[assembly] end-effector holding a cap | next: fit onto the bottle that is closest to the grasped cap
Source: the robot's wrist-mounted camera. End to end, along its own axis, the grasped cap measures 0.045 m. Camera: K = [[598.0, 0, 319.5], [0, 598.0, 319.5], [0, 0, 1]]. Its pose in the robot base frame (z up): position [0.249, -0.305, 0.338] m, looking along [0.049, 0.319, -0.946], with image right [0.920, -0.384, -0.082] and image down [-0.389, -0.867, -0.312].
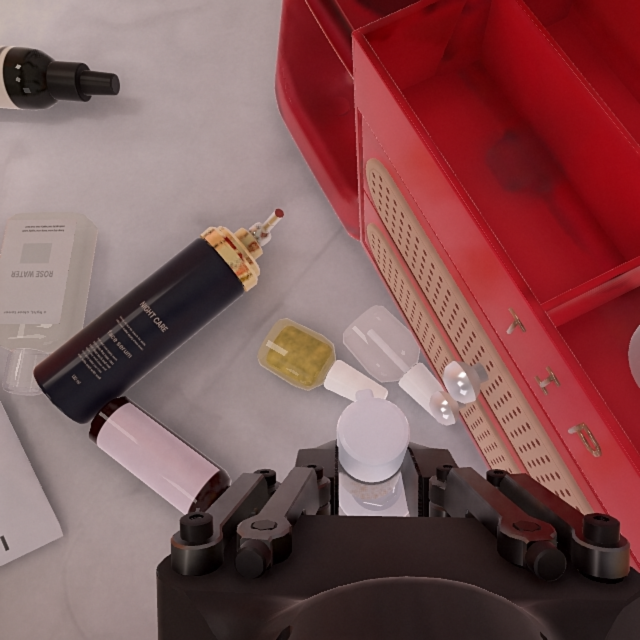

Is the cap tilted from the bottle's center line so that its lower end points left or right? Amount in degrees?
Left, 3 deg
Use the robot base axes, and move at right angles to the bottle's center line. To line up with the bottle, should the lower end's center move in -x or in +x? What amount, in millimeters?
+x, 2 mm
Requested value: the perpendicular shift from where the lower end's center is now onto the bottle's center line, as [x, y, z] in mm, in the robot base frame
[1.6, -4.8, 0.0]
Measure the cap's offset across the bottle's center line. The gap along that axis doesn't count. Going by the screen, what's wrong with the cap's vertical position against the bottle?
It's high
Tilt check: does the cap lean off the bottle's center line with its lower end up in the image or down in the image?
Down
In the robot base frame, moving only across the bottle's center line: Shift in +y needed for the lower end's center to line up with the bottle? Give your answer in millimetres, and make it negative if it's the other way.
-5
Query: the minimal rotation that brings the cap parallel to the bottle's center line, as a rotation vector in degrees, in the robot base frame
[9, -7, 0]
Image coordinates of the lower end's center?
[367, 467]
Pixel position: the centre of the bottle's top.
[376, 480]
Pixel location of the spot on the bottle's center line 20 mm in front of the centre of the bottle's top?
[376, 477]
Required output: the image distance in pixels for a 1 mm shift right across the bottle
2.4
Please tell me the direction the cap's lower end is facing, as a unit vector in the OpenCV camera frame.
[0.03, 0.49, 0.87]
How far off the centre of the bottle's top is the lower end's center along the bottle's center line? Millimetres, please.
Hard to tell from nearly end-on: probably 16 to 43 mm. A look from the side would help.
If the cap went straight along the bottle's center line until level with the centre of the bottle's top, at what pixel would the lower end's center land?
[368, 471]
